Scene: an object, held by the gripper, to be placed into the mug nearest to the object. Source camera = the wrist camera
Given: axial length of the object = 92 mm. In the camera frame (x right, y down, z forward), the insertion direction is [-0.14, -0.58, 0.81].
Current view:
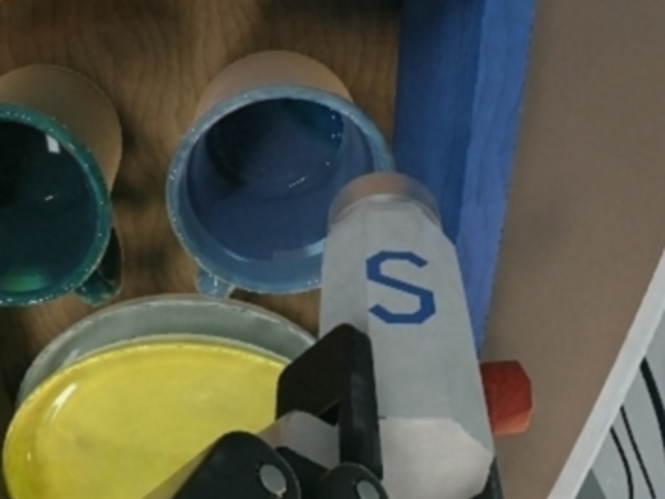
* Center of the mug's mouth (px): [282, 198]
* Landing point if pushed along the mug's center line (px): [366, 172]

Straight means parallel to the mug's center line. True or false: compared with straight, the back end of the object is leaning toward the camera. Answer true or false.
false
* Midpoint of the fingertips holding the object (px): [390, 397]
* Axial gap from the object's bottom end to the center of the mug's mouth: 31 mm

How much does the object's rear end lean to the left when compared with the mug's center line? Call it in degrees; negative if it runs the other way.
8

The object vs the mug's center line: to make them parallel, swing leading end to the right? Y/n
No
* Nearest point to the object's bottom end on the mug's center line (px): [288, 246]
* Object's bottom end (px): [383, 216]
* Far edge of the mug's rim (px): [307, 283]
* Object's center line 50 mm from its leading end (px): [392, 331]
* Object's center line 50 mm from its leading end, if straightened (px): [420, 317]

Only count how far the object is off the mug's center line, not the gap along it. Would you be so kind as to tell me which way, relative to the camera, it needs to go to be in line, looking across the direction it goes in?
Away from the camera
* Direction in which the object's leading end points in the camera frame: [-0.01, -0.64, 0.76]
